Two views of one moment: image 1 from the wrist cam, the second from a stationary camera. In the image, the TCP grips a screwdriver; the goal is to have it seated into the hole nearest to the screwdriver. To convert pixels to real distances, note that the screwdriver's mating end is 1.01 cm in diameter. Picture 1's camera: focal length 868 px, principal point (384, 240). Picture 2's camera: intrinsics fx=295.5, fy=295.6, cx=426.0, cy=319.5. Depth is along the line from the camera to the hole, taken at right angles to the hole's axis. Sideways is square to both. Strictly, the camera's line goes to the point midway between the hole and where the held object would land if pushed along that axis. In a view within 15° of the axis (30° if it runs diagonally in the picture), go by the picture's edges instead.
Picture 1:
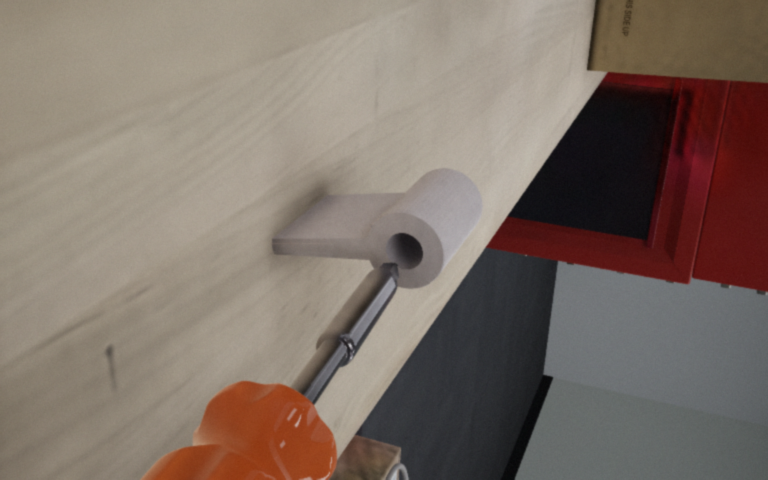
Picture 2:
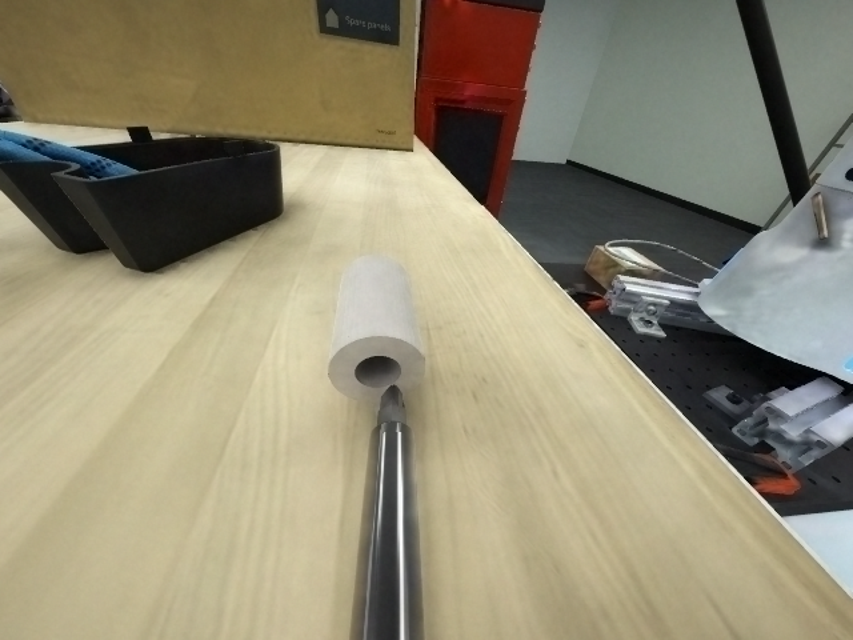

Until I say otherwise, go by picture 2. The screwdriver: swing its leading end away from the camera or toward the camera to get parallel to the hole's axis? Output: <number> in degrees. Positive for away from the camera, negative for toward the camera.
-6
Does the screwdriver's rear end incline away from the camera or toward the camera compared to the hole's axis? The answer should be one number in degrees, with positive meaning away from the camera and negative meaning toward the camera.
-6
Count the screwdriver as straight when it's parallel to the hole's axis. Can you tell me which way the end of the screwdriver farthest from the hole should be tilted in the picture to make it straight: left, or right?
Right
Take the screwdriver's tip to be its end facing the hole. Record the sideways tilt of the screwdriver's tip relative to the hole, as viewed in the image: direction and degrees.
Right, 4°
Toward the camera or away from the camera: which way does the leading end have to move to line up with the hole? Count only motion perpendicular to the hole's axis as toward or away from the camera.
toward
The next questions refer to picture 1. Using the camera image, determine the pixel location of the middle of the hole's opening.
(404, 251)
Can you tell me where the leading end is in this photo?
(393, 266)
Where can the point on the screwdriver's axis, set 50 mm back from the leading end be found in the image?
(347, 331)
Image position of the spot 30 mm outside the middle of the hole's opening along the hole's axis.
(368, 291)
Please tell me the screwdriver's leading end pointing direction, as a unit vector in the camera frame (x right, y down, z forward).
[0.25, -0.31, 0.92]
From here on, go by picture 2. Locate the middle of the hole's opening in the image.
(378, 372)
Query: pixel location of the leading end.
(393, 387)
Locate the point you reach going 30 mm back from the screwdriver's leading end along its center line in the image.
(390, 507)
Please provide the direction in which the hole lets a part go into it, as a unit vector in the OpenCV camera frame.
[-0.15, -0.61, 0.78]
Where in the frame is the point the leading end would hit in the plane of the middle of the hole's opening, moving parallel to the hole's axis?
(392, 376)
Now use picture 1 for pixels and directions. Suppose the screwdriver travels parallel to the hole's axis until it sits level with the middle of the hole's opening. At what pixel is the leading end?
(398, 261)
